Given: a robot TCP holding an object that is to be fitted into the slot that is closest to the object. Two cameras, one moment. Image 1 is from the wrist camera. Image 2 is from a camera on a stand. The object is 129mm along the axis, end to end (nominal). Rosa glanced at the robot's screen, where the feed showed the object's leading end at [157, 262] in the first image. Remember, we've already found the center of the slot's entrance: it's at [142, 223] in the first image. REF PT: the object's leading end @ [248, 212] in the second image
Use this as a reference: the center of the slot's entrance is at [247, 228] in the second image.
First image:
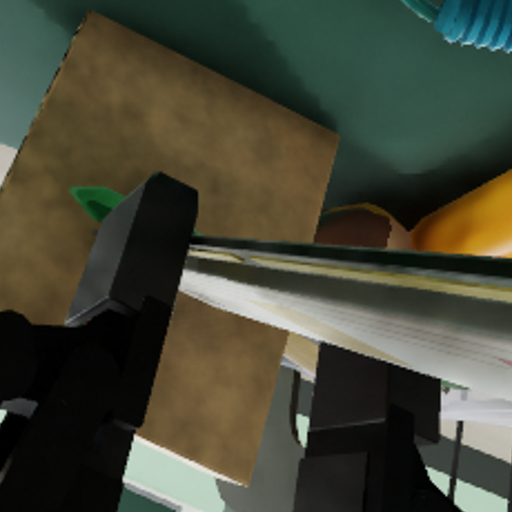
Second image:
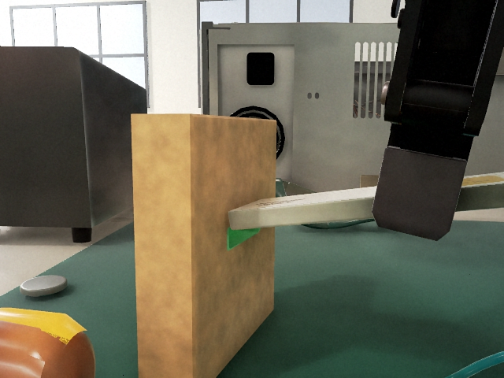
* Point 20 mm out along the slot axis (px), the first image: [173, 206]
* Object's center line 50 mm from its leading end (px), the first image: [253, 282]
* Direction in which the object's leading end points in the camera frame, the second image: [-0.90, 0.11, 0.41]
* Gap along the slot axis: 2 mm
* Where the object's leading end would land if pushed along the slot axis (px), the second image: [242, 211]
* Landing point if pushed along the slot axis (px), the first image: [153, 264]
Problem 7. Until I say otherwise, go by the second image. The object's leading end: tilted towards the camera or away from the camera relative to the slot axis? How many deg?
Away, 4 degrees
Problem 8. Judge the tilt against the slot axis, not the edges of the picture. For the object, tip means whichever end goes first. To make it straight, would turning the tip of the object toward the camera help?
Yes
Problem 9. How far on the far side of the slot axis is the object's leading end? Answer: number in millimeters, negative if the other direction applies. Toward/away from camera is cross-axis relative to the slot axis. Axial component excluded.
-7
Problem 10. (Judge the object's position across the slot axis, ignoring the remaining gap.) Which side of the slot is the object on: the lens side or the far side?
the lens side
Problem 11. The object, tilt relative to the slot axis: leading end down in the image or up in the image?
Down
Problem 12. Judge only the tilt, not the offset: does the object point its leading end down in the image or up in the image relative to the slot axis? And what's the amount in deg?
Down, 9 degrees
